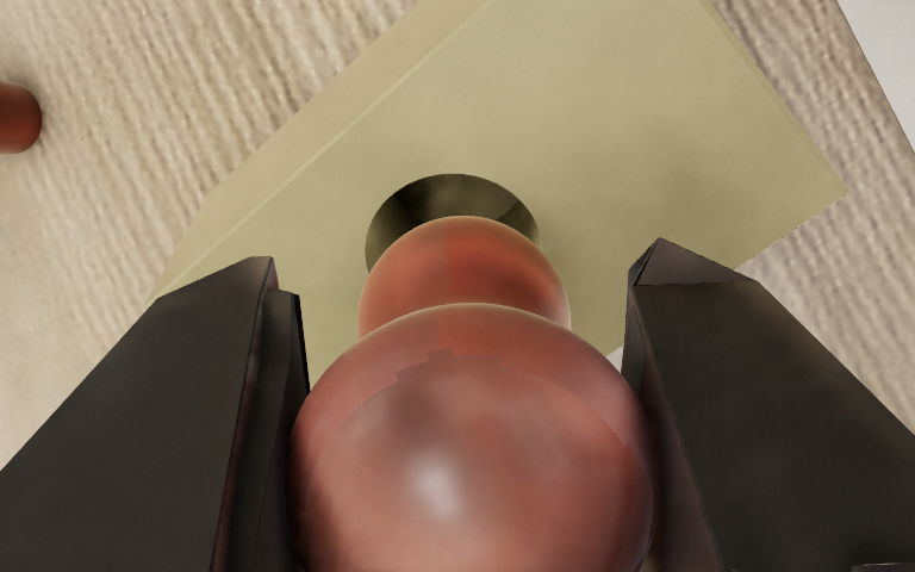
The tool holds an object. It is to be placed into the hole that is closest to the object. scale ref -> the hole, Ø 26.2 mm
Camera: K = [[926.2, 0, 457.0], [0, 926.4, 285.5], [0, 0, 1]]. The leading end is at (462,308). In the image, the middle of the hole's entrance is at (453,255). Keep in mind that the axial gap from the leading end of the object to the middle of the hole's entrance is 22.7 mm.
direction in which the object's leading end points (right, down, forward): [-0.01, -0.26, 0.97]
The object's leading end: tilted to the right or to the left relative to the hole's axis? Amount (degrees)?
left, 1°
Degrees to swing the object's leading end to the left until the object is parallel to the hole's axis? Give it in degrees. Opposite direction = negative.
-1
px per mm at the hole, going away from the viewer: 5.9
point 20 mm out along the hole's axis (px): (450,330)
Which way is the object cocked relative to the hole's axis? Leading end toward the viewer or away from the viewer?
away
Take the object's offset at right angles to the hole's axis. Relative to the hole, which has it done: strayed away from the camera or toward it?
toward
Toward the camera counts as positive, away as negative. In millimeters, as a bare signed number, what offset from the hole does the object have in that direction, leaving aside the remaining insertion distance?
5
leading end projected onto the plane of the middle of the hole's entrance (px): (464,225)
